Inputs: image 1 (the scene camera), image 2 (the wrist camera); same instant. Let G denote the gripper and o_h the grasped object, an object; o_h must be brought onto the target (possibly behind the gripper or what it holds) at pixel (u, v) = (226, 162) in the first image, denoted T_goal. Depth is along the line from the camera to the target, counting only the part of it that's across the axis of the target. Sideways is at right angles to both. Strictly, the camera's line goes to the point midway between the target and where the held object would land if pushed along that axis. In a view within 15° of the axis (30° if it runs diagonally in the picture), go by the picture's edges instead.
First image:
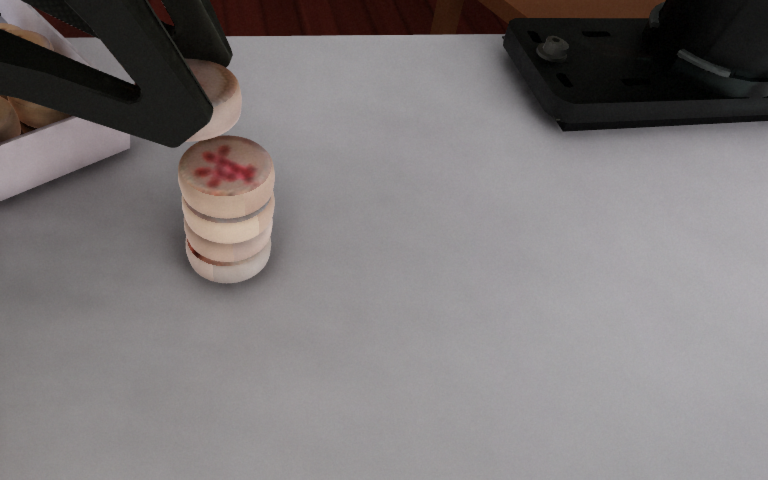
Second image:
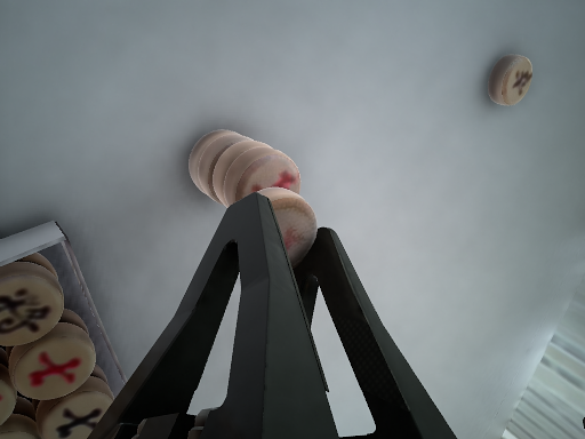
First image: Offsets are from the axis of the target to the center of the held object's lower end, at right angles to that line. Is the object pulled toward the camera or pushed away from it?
pushed

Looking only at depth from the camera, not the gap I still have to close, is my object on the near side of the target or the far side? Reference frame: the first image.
It's on the far side.

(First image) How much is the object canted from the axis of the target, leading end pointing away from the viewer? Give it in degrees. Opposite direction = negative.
-3.4

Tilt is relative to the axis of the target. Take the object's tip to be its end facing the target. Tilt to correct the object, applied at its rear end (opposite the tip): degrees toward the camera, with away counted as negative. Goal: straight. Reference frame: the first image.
3.4°

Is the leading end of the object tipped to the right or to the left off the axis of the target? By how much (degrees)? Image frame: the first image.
0.3° right

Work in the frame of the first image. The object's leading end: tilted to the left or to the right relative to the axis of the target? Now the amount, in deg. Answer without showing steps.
0.3° right
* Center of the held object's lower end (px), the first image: x=191, y=114
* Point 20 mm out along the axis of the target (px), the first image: x=220, y=104
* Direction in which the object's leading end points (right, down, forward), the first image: [-0.11, 0.69, 0.72]
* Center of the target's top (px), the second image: x=270, y=191
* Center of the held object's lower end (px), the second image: x=267, y=225
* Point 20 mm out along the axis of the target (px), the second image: x=303, y=213
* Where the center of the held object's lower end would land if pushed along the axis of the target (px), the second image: x=248, y=211
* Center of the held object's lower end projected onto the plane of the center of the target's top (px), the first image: x=196, y=150
